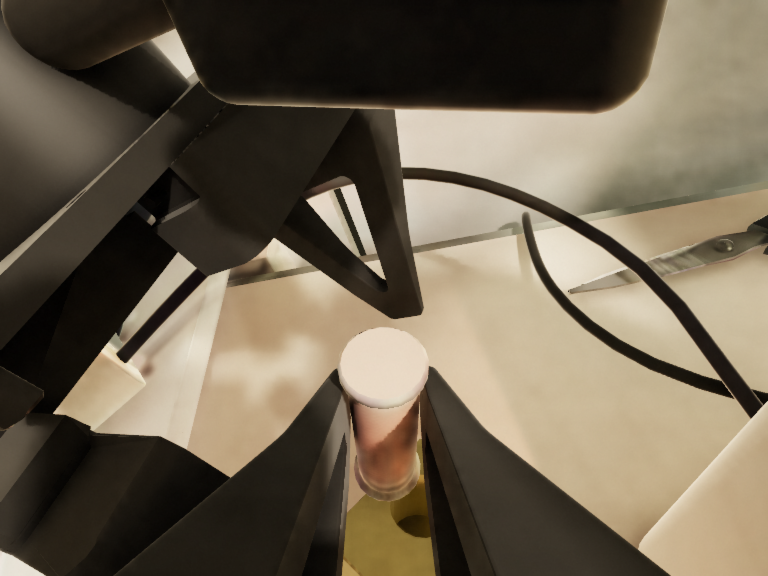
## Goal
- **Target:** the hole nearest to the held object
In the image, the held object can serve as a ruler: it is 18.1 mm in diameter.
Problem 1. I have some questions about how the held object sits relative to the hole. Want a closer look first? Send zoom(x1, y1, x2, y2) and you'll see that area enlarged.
zoom(180, 176, 580, 576)
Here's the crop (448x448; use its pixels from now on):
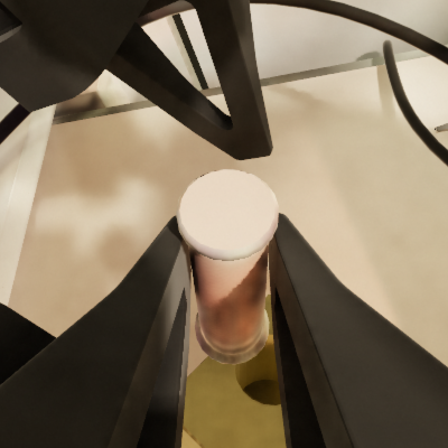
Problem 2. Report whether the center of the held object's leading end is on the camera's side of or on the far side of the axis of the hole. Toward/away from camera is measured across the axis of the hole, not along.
camera's side
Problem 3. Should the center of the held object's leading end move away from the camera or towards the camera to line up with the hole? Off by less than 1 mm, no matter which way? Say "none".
away
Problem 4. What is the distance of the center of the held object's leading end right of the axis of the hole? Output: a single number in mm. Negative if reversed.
-10.7
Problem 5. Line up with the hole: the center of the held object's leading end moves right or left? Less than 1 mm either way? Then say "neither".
right
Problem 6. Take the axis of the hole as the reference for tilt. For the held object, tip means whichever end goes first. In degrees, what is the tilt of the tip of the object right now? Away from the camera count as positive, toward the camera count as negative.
+9.2°
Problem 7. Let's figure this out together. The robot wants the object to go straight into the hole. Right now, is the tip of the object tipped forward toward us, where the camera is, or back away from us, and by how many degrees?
Back away from us, 9.2 degrees.
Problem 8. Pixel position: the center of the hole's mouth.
[271, 367]
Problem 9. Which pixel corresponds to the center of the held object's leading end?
[232, 327]
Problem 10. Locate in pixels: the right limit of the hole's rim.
[308, 370]
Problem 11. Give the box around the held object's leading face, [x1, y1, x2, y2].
[195, 292, 268, 365]
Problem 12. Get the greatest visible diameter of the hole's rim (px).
75
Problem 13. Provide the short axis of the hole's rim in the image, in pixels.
69
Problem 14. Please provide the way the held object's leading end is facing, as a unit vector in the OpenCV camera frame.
[0.02, 0.67, 0.74]
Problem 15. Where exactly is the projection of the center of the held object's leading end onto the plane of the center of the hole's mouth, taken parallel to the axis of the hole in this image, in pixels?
[232, 377]
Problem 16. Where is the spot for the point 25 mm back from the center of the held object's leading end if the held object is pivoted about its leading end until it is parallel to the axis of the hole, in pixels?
[232, 264]
